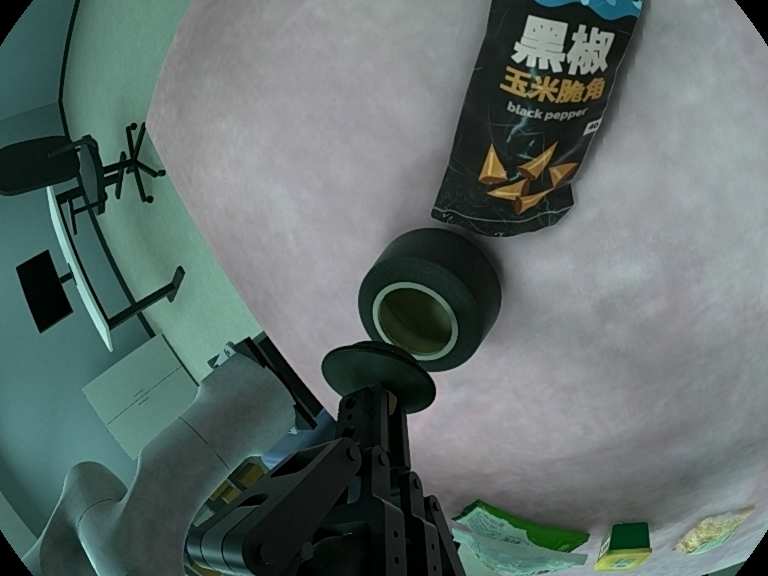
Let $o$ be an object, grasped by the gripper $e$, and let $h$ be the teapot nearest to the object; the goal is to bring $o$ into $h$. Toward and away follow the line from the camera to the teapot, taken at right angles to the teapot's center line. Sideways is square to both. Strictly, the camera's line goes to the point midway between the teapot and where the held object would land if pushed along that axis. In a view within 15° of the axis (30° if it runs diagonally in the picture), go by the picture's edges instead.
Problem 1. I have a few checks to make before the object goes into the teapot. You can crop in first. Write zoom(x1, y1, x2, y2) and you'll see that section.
zoom(310, 220, 510, 420)
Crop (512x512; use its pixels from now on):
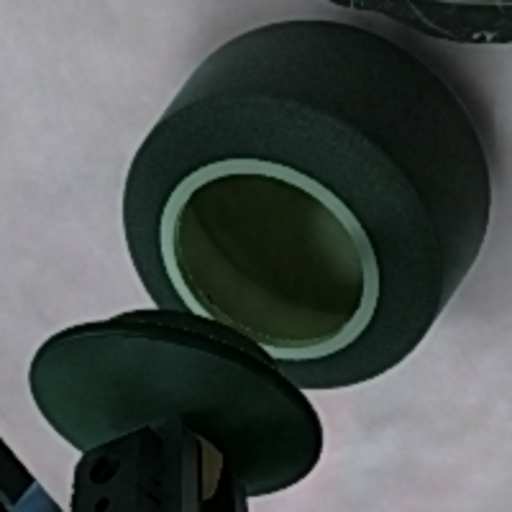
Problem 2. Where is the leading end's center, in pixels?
(187, 374)
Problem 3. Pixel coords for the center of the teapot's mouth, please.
(264, 266)
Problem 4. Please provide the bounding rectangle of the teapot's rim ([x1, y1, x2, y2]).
[172, 173, 363, 348]
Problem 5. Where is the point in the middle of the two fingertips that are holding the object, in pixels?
(166, 492)
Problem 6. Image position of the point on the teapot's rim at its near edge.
(313, 196)
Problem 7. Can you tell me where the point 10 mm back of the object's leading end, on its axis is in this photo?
(174, 413)
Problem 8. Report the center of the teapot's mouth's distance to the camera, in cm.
19.7 cm
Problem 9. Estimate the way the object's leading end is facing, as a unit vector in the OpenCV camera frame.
[0.25, -0.64, 0.73]
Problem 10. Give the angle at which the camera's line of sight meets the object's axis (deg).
57.0°
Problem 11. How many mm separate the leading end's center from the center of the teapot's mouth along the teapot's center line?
42.2 mm
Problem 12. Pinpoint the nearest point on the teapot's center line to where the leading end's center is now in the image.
(187, 373)
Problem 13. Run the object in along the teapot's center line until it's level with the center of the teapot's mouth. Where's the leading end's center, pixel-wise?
(264, 266)
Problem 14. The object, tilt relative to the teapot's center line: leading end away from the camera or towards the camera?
towards
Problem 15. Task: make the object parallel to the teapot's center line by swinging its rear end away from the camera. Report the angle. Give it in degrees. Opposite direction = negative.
-5.8
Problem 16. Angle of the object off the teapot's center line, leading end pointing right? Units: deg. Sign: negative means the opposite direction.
-15.4
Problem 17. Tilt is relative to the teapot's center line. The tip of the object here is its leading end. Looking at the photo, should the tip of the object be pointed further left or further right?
It should be pointed further right.
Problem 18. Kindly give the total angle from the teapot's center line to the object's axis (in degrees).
16.4°
